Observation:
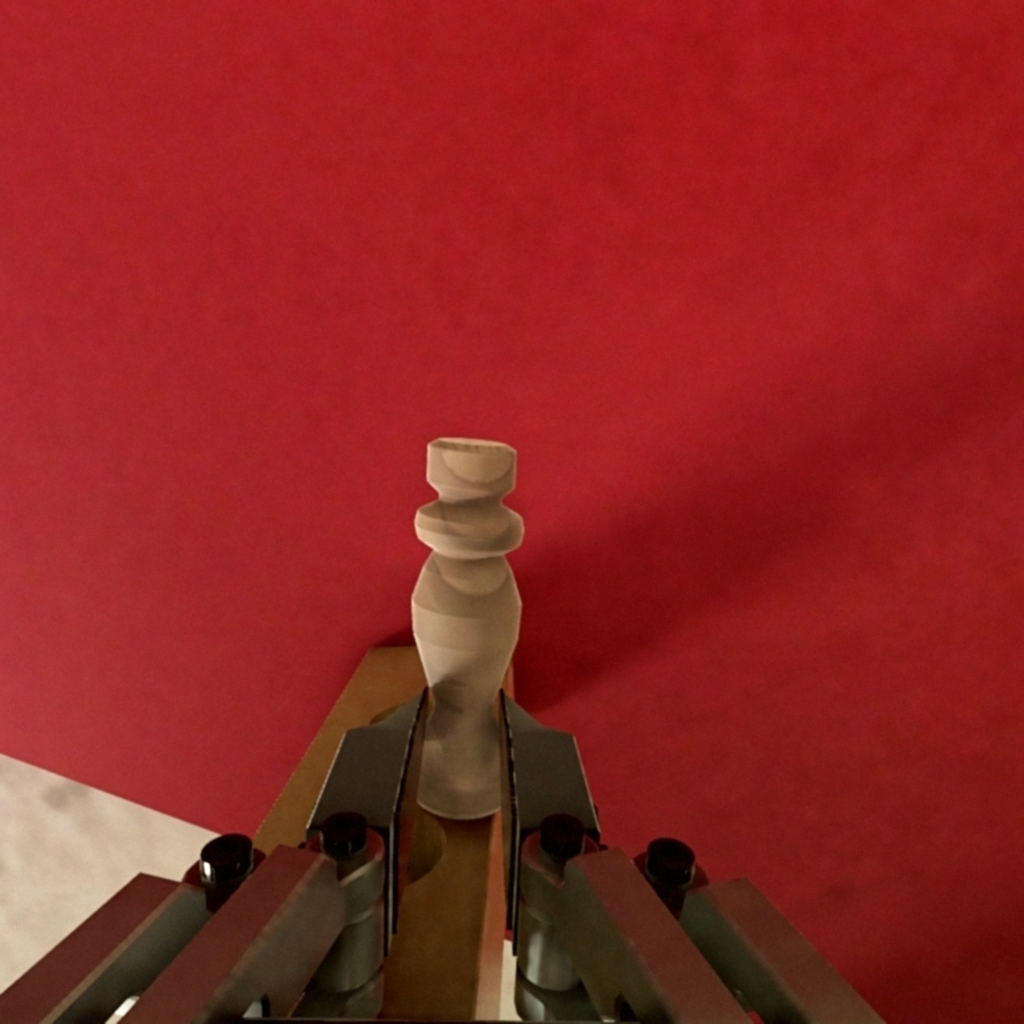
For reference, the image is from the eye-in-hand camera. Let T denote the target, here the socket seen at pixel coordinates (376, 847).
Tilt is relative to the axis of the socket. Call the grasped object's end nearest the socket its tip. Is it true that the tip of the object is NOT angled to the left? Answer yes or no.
no
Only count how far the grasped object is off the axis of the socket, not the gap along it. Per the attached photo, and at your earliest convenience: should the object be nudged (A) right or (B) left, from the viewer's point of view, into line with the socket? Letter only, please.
B
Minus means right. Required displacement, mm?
19 mm
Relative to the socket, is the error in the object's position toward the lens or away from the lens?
Away from the lens
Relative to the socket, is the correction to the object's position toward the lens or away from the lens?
Toward the lens
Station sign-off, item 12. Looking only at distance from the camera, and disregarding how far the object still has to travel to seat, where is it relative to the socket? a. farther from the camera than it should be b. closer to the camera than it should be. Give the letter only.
a
